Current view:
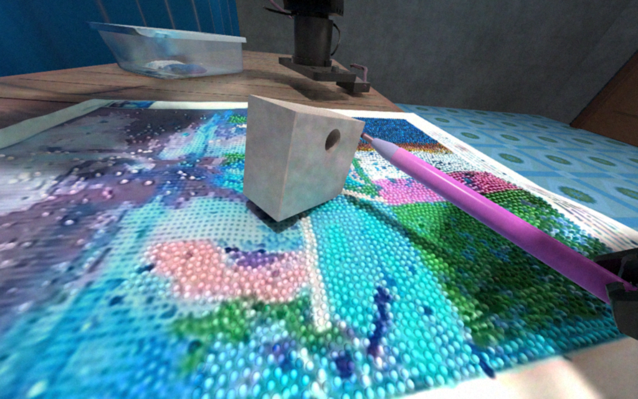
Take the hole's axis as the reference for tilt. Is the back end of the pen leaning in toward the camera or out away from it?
away
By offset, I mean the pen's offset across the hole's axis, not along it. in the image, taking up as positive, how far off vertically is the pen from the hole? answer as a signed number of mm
+6.7 mm
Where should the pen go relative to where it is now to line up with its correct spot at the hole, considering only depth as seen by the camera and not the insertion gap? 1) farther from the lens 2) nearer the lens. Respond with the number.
2
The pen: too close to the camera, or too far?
Too far
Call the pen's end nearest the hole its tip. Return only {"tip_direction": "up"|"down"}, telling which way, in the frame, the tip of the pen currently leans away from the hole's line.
{"tip_direction": "up"}
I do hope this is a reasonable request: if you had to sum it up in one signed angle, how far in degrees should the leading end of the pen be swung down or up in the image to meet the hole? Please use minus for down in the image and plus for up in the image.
-10°
